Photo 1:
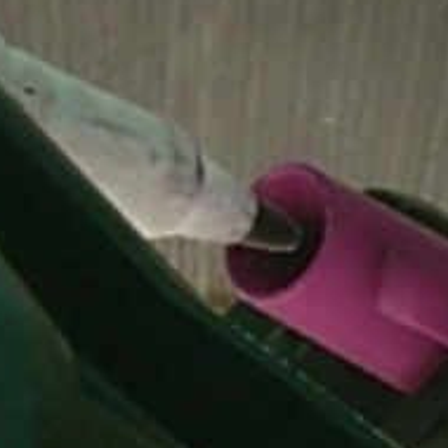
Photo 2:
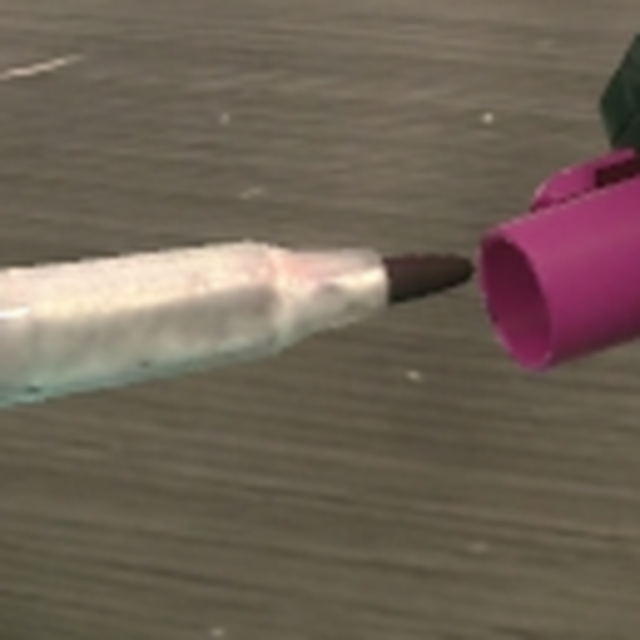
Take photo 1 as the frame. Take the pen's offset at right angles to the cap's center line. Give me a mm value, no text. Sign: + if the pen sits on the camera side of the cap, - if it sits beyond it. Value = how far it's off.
3.5
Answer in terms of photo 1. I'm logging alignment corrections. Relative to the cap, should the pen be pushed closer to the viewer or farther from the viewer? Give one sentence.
It should be pushed farther from the viewer.
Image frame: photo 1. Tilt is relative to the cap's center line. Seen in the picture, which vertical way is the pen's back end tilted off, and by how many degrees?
Down, 4.5°
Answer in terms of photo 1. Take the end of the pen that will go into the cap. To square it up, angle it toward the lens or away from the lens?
Toward the lens
